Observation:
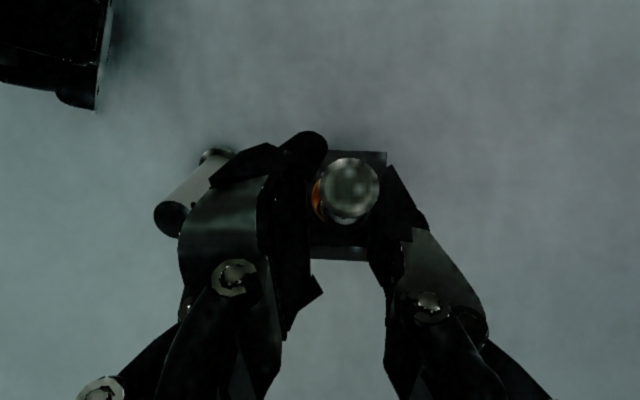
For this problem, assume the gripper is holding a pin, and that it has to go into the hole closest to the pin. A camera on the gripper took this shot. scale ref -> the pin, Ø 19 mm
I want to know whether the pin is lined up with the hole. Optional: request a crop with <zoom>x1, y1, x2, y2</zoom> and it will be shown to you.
<zoom>230, 60, 470, 300</zoom>
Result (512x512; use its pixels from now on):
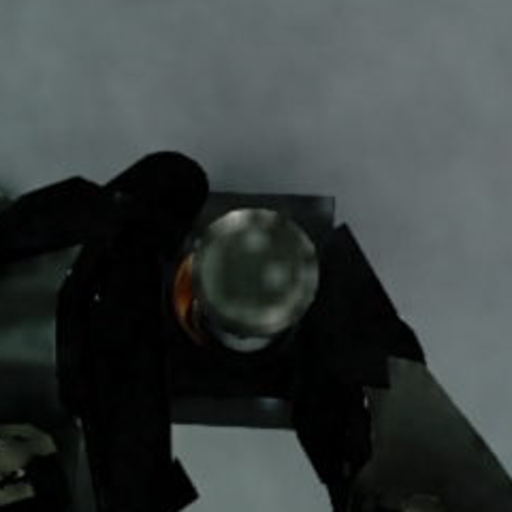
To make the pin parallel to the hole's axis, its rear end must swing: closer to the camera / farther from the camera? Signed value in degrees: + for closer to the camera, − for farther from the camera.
-11
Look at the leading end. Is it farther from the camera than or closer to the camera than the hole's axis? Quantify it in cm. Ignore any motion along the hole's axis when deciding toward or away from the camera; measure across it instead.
0.5 cm closer
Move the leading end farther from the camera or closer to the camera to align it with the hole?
farther
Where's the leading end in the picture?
(245, 313)
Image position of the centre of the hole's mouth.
(236, 293)
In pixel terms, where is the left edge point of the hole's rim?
(178, 291)
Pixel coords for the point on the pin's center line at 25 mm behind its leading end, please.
(248, 301)
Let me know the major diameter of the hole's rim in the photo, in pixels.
117
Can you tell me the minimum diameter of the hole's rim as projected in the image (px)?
111
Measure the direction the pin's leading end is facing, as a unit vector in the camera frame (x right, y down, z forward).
[0.05, 0.09, 1.00]
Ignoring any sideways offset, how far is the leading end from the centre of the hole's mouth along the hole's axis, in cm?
0.4 cm
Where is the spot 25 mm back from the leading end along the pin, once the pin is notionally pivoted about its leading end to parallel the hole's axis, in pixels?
(248, 269)
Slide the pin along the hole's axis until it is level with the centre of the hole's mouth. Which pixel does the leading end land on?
(245, 318)
